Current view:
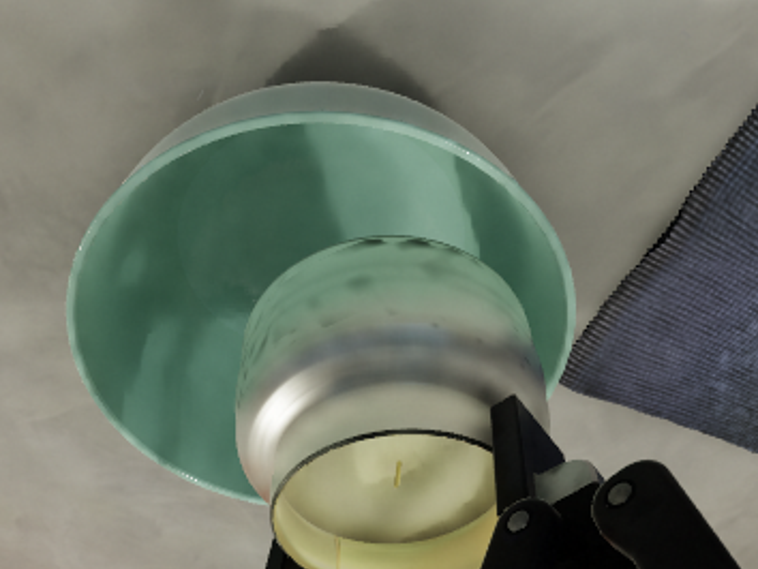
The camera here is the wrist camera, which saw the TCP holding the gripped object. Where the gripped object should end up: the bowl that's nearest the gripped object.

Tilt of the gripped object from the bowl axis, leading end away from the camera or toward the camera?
Away
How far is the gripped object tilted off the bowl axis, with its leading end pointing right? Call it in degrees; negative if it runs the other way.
1
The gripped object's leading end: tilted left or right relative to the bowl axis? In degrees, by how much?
Right, 1°
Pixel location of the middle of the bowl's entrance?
(321, 354)
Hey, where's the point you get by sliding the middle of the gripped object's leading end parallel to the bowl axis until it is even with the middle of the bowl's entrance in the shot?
(385, 342)
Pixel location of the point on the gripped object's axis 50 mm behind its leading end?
(398, 489)
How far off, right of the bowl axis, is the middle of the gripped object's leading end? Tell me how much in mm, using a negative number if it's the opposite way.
19
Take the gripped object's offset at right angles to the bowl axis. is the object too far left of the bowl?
no
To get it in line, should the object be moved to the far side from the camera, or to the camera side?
To the far side from the camera, 3 mm.
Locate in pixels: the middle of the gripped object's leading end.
(386, 353)
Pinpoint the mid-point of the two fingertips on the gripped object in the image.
(411, 480)
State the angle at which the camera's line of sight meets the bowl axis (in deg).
42°
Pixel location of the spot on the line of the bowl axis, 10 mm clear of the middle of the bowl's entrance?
(321, 378)
